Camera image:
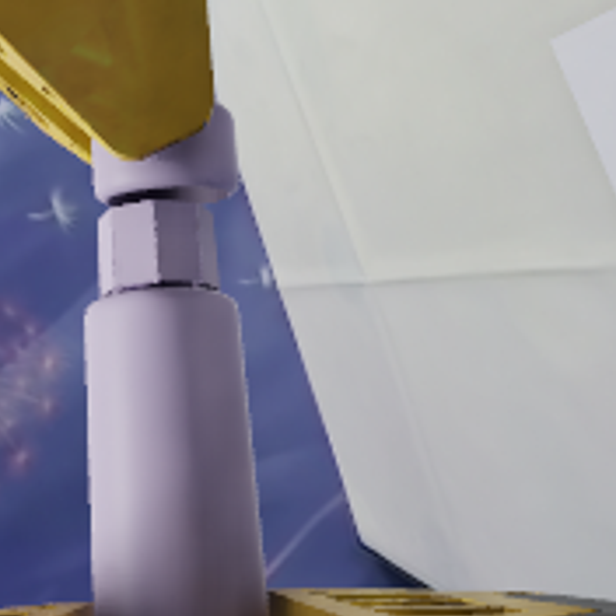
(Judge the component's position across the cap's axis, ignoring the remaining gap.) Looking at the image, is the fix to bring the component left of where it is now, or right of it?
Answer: The fix is to bring it right.
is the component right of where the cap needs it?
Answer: no
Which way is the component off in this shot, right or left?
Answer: It's off to the left.
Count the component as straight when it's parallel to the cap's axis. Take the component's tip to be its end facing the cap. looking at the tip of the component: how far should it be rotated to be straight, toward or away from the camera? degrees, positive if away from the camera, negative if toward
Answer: -8°
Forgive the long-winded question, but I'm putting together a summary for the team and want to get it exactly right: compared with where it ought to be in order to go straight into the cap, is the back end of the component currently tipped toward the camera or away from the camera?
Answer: Toward
